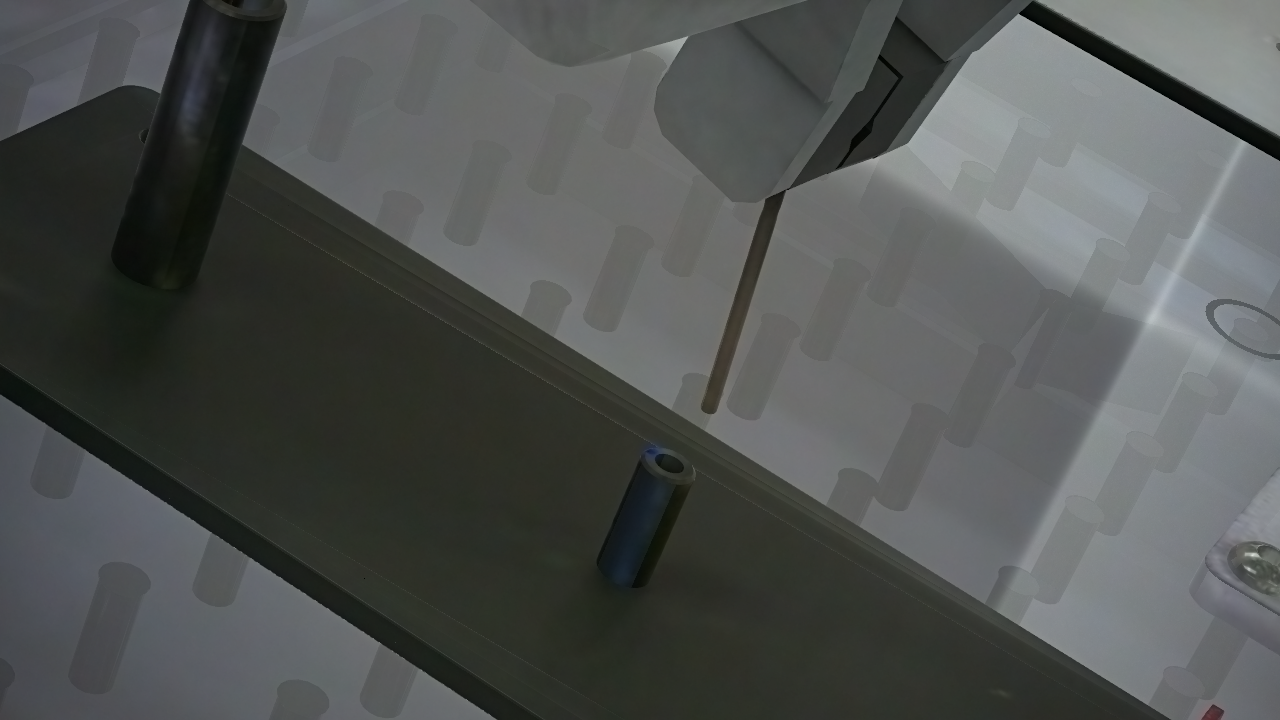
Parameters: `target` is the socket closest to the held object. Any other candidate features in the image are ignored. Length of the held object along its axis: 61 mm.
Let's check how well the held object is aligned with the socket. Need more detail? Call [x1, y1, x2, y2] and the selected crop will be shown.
[590, 160, 970, 540]
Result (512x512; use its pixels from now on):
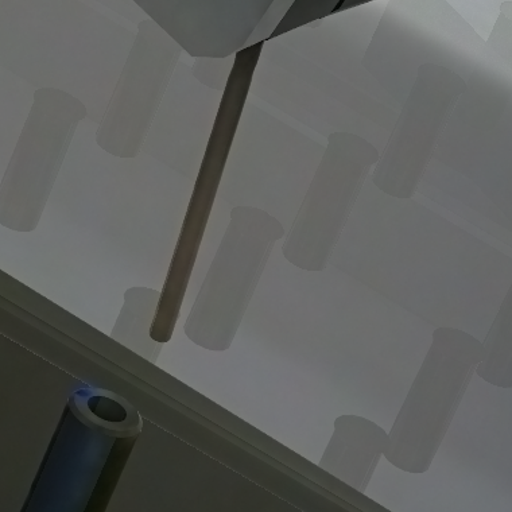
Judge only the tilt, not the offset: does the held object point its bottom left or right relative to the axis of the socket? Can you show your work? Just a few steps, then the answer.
Bottom at (159, 337)
20 mm back along its center line: (221, 139)
If it were straight, that would be at (240, 152)
The difference has a component of 22.5 px left
At about 11.76 px/mm, that's 22.5 / 11.76 = 1.9 mm
Its top leans asin(1.9 / 20) = 5° that way, so its bottom points right
So: right
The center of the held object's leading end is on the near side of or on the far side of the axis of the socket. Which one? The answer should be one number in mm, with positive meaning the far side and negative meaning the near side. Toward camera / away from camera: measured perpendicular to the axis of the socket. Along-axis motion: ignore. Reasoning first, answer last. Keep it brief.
Bottom at (159, 337), socket at (107, 409)
Gap along the axis ≈ 7.2 mm
Pushed straight in, it lands at (131, 401)
Its miss has a component of 16.7 px to the far side
Scale that way ≈ 6.02 px/mm
Offset = 16.7 / 6.02 = 2.8 mm
So: 2.8
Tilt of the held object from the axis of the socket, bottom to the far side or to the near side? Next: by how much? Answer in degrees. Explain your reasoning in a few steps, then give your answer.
Bottom at (159, 337)
20 mm back along its center line: (221, 139)
If it were straight, that would be at (240, 152)
The difference has a component of 5.7 px to the far side
At about 5.58 px/mm, that's 5.7 / 5.58 = 1.0 mm
Its top leans asin(1.0 / 20) = 3° that way, so its bottom points to the near side
So: near side, 3 deg
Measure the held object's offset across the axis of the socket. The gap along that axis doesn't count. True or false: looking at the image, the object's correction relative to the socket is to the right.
False
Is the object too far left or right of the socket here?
right
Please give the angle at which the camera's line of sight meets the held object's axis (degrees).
62 deg
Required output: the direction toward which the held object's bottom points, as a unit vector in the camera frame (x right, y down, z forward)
[-0.26, 0.85, 0.46]
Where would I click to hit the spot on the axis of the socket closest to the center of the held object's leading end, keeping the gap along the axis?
(135, 344)
